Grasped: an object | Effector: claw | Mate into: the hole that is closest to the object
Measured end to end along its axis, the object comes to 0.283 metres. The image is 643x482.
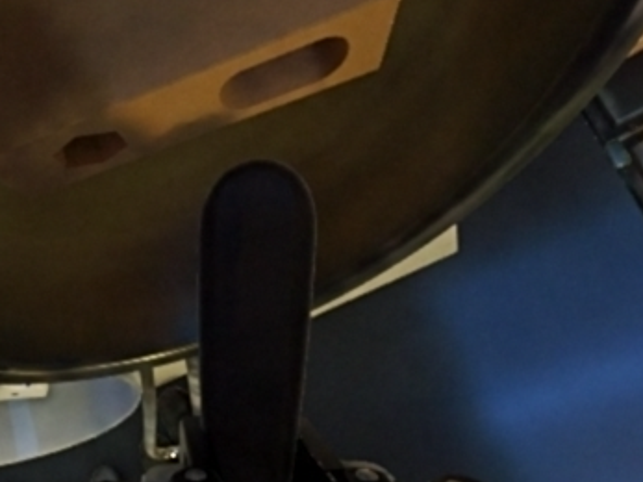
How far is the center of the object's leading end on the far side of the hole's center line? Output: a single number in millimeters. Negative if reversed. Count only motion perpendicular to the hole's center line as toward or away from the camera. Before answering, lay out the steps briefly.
Leading end at (258, 158), hole at (282, 76)
Gap along the axis ≈ 16.0 mm
Pushed straight in, it lands at (243, 94)
Its miss has a component of 2.0 px away from the camera
Scale that way ≈ 1.77 px/mm
Offset = 2.0 / 1.77 = 1.1 mm
Answer: 1.1

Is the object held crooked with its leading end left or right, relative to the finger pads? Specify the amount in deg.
Left, 1°

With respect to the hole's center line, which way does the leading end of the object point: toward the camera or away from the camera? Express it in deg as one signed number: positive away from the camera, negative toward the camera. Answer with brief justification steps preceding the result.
If it were straight, the object would be seen about 73° from end-on
It's seen about 86° from end-on
Its tail end leans 86 - 73 = 13° away from the camera, so its leading end points toward the camera
Answer: -13

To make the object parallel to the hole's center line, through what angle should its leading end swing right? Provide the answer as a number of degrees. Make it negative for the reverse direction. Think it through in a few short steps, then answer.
Leading end at (258, 158)
50 mm back along its center line: (252, 354)
If it were straight, that would be at (306, 354)
The difference has a component of 55.4 px left
At about 3.87 px/mm, that's 55.4 / 3.87 = 14.3 mm
Its tail end leans asin(14.3 / 50) = 17° that way, so its leading end points right
Answer: -17

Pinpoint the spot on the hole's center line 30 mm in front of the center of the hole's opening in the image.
(311, 200)

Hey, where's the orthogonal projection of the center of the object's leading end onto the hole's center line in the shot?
(298, 142)
